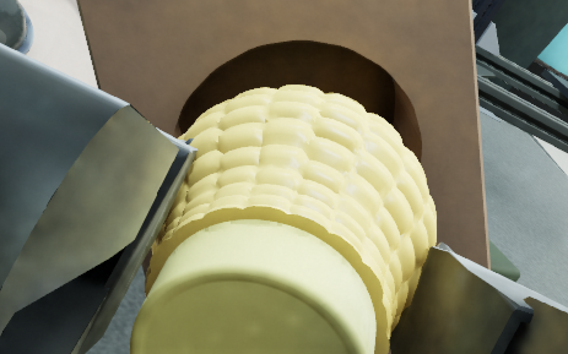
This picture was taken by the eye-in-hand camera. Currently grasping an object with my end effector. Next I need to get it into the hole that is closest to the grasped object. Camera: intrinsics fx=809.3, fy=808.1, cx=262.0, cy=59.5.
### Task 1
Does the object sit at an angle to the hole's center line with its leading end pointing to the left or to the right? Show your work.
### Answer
Leading end at (297, 203)
30 mm back along its center line: (257, 335)
If it were straight, that would be at (321, 340)
The difference has a component of 61.8 px to the left
At about 8.95 px/mm, that's 61.8 / 8.95 = 6.9 mm
Its tail end leans asin(6.9 / 30) = 13° that way, so its leading end points to the right
Answer: right
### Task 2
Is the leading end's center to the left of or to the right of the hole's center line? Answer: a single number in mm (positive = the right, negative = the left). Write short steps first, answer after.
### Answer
Leading end at (297, 203), hole at (296, 160)
Gap along the axis ≈ 13.7 mm
Pushed straight in, it lands at (290, 160)
Its miss has a component of 6.6 px to the left
Scale that way ≈ 6.17 px/mm
Offset = 6.6 / 6.17 = 1.1 mm
Answer: -1.1
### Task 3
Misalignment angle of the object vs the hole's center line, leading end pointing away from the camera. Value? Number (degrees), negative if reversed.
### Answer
+3
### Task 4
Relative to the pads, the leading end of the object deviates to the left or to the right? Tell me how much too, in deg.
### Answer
right, 4 degrees
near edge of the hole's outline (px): (275, 42)
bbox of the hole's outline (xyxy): [170, 41, 422, 267]
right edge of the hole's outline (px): (422, 137)
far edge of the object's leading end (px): (316, 314)
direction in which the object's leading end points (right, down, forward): [0.19, -0.33, 0.93]
